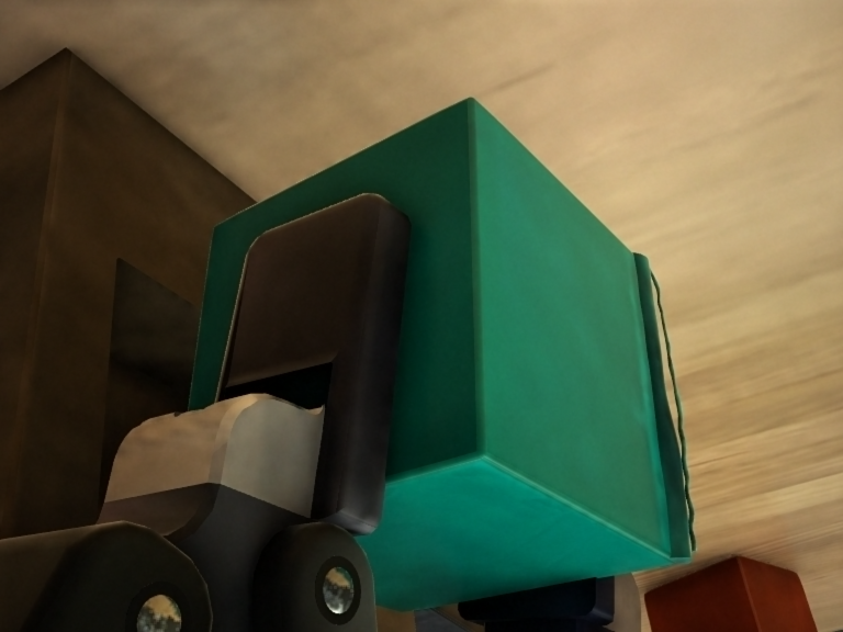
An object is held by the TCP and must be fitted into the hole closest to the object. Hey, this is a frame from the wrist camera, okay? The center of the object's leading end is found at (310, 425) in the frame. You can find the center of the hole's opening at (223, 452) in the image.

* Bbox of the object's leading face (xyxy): [166, 223, 408, 615]
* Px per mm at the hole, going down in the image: 6.6
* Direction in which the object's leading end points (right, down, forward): [-0.80, 0.30, 0.52]
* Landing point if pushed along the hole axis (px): (217, 463)
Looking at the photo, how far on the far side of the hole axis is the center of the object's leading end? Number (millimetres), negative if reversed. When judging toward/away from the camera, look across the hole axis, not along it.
-2.5
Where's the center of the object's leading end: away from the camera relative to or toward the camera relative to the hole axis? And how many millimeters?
Toward, 2.5 mm
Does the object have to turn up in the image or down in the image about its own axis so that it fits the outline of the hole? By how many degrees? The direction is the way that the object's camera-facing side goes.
Down, 0.6°
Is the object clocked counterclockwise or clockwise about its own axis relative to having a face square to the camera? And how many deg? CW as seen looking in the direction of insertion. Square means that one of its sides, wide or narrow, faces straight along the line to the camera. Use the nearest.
Clockwise, 31.2°
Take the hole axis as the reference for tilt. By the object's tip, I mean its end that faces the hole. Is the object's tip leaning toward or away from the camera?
It's leaning away from the camera.
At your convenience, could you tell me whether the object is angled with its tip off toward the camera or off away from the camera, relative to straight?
Away
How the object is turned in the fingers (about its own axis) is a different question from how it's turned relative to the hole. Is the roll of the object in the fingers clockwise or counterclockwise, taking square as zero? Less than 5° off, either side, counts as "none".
none
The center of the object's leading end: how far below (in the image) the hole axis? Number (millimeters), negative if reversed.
1.1
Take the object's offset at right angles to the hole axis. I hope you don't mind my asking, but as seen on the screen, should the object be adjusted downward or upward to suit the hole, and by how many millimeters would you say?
Upward, 1.1 mm
